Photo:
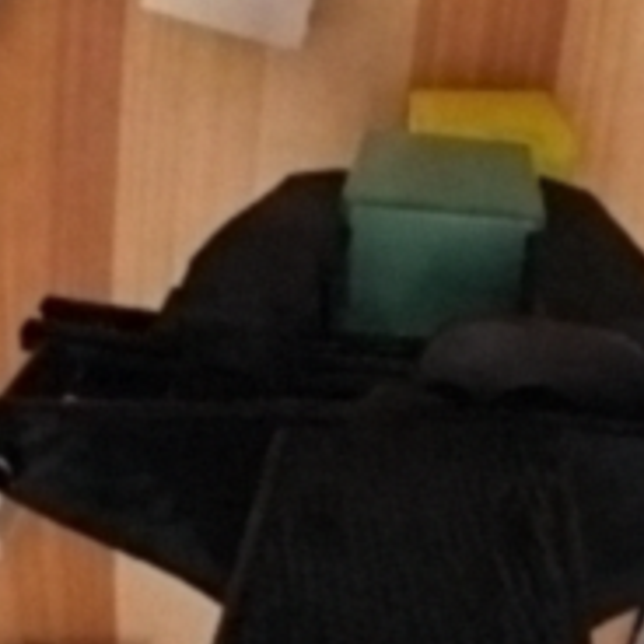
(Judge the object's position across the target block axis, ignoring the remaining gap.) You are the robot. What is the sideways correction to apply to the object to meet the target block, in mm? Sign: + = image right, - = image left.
+9 mm
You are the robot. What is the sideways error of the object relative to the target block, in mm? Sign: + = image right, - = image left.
-9 mm
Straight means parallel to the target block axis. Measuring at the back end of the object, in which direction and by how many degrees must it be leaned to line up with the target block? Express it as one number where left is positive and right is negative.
-5°
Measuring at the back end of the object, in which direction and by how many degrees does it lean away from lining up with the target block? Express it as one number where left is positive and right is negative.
+5°
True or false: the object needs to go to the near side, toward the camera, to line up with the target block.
False
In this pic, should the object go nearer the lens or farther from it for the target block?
Farther
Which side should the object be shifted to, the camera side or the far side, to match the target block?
The far side, 7 mm.
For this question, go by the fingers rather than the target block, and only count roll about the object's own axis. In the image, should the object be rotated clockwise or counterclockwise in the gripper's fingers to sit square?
counterclockwise
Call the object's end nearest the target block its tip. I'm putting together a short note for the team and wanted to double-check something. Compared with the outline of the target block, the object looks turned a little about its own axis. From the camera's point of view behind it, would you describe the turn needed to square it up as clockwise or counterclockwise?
Counterclockwise
